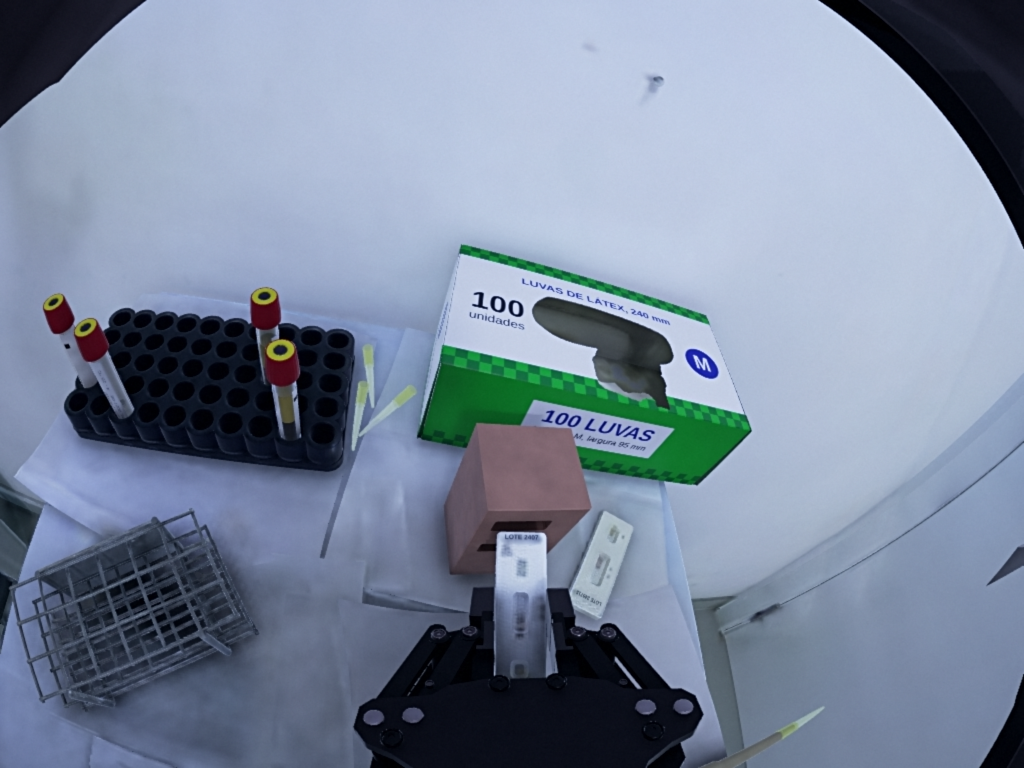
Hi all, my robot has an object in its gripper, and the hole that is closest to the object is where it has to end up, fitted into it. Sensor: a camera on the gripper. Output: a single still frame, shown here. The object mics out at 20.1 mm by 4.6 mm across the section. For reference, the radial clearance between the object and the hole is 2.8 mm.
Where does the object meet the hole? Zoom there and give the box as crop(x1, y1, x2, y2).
crop(400, 440, 690, 730)
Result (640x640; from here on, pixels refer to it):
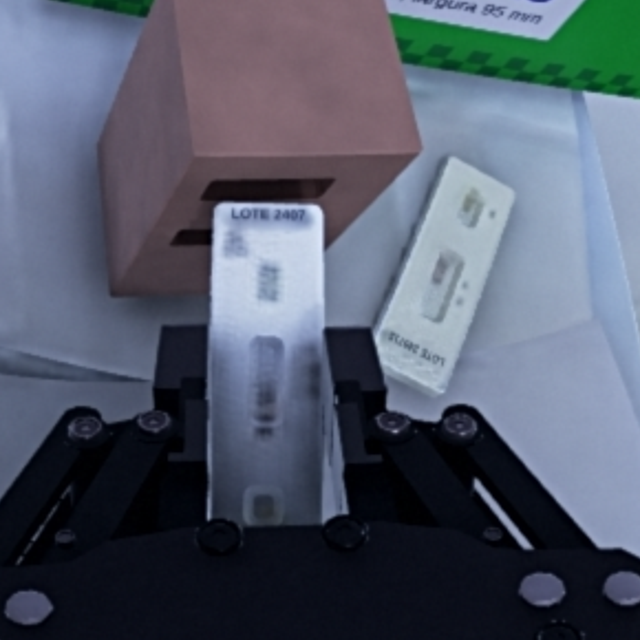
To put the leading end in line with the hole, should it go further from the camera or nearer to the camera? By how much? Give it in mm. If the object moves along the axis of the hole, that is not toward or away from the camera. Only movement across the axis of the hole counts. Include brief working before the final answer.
Leading end at (268, 206), hole at (268, 189)
Gap along the axis ≈ 5.4 mm
Pushed straight in, it lands at (263, 181)
Its miss has a component of 9.3 px nearer to the camera
Scale that way ≈ 1.95 px/mm
Offset = 9.3 / 1.95 = 4.8 mm
Answer: further, 4.8 mm
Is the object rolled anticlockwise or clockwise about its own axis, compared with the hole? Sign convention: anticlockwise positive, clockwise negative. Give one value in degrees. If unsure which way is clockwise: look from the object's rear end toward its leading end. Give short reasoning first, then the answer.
Across its leading end, its midline runs from (214, 205) to (321, 207)
Matched to the hole, that would run from (216, 200) to (318, 212)
So it's rolled about 16° anticlockwise
Answer: 16
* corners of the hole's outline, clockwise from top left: (211, 179), (338, 177), (320, 198), (197, 201)
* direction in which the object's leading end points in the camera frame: [0.02, -0.77, 0.63]
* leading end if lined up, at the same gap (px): (272, 215)
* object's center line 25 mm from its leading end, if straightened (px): (289, 332)
